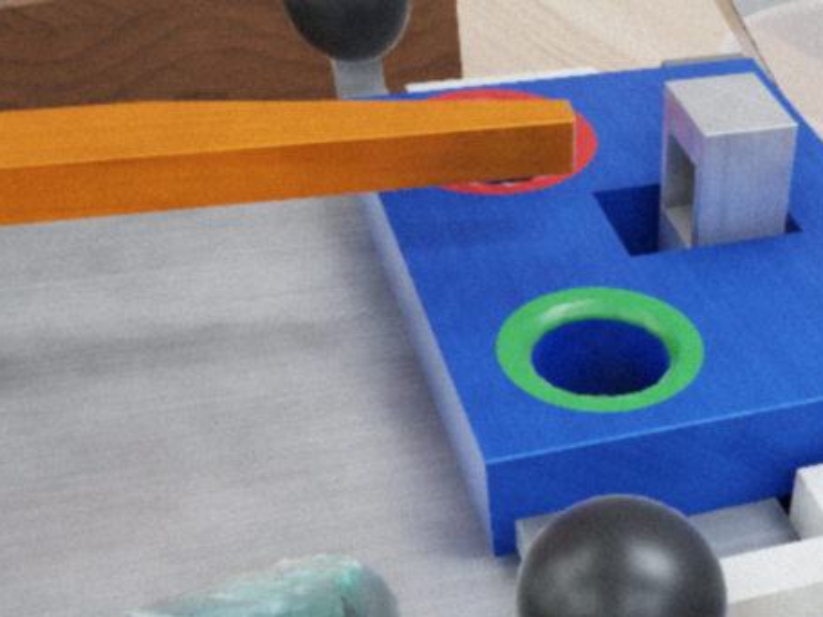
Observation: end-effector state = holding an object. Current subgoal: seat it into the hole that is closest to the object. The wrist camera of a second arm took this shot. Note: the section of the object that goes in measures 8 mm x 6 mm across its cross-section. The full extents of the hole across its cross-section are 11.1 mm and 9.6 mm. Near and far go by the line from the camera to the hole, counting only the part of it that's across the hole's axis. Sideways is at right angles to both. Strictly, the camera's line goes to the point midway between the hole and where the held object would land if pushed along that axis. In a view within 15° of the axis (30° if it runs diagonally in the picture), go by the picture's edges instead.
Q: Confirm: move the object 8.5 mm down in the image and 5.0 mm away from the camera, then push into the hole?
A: No. Twist the object 6 degrees counterclockwise, as seen from its tail end. Then make that move, and guide it straight in.

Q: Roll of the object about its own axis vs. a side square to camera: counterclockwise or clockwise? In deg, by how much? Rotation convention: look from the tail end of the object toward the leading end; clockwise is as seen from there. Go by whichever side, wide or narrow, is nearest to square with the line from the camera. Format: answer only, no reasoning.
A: 33 degrees clockwise

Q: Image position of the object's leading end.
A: (572, 136)

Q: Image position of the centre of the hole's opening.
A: (680, 189)

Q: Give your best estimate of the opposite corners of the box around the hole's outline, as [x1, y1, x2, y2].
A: [668, 135, 695, 243]

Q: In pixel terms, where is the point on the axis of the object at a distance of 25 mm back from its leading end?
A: (385, 152)

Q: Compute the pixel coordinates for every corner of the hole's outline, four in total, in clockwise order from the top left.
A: (671, 135), (695, 169), (690, 243), (668, 208)

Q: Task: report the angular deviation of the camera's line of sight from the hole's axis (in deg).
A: 71

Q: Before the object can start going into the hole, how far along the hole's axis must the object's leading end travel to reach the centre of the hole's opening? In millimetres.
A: 16.4 mm

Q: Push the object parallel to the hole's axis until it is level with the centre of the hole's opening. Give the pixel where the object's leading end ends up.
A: (685, 123)

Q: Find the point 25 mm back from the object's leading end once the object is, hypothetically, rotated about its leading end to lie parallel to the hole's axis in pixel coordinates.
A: (387, 157)
